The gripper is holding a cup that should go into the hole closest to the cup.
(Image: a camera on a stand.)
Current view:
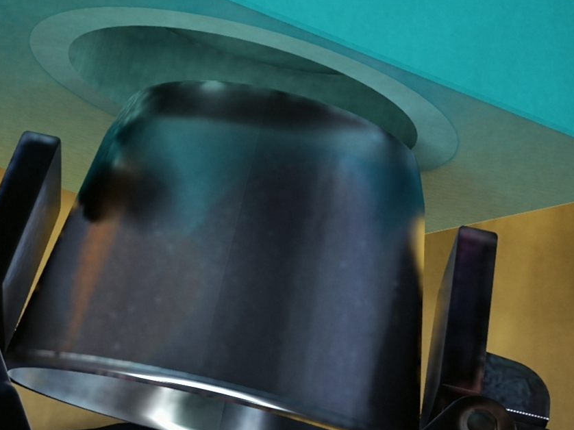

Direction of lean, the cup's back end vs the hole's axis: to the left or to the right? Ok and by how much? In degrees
Right, 1°
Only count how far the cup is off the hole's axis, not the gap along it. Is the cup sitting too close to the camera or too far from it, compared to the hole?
Too far
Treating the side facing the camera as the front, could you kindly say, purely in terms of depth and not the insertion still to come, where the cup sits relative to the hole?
Behind it
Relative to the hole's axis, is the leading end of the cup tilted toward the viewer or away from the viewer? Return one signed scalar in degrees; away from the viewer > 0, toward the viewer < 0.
1
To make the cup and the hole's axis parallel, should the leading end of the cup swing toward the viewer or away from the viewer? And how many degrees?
Toward, 1°
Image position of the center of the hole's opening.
(241, 100)
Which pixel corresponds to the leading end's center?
(273, 134)
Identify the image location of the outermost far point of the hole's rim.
(231, 146)
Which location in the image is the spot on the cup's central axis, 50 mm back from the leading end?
(214, 389)
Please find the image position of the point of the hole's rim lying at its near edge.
(253, 42)
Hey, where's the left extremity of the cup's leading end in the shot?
(128, 99)
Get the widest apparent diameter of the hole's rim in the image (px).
360 px
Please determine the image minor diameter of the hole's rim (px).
106 px
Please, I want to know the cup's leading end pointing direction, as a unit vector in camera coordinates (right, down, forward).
[0.22, -0.94, 0.26]
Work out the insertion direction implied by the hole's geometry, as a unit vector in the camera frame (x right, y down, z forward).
[0.24, -0.94, 0.25]
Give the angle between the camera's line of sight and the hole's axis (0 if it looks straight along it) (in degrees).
73°
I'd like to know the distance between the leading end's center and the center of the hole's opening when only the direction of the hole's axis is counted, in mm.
2.9 mm
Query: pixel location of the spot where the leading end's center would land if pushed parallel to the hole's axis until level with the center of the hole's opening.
(276, 119)
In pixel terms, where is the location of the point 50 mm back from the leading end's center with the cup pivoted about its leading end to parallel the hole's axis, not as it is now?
(208, 388)
